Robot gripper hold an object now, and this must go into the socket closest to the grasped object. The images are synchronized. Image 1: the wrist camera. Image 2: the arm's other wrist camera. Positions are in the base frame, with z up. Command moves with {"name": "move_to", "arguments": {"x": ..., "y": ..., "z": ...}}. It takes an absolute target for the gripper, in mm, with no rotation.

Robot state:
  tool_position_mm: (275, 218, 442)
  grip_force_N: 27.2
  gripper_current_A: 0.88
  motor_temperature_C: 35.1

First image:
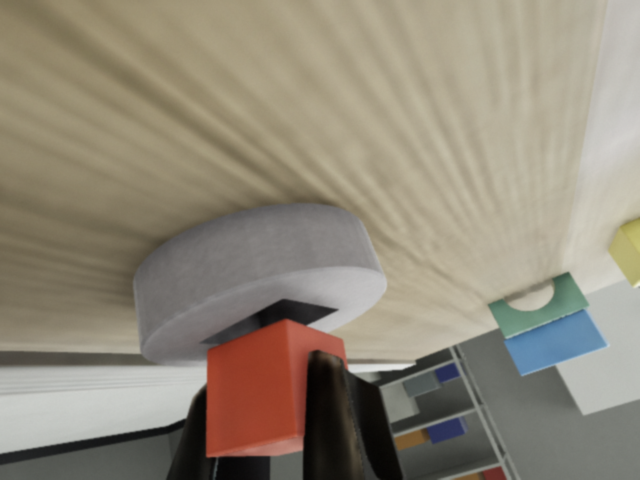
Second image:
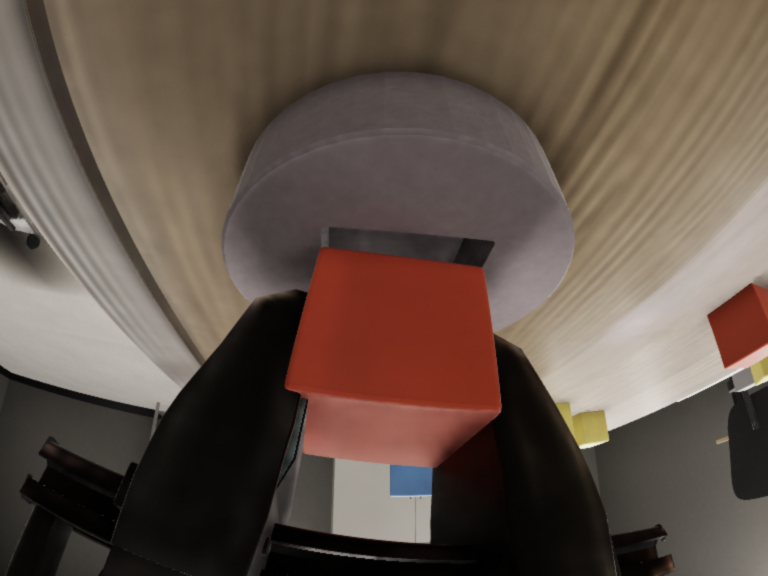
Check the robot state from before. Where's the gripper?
(275, 218, 442)

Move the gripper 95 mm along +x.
{"name": "move_to", "arguments": {"x": 370, "y": 218, "z": 442}}

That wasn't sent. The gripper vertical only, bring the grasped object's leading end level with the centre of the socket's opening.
{"name": "move_to", "arguments": {"x": 275, "y": 218, "z": 437}}
